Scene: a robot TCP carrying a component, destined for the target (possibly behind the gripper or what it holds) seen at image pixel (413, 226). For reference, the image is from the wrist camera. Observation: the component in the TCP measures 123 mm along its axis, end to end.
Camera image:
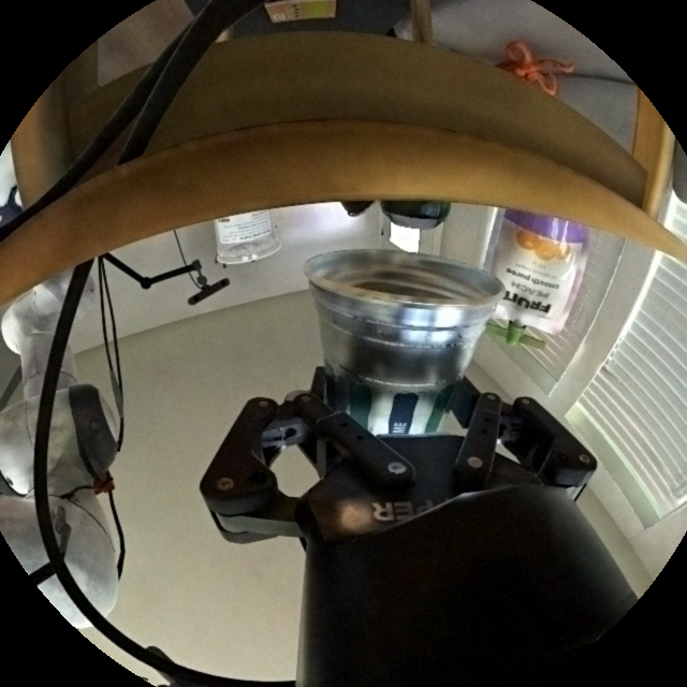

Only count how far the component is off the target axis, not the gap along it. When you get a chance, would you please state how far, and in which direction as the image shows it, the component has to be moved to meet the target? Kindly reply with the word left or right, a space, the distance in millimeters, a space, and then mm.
right 1.9 mm
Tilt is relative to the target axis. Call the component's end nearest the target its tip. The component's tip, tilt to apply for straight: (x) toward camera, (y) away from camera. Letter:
x
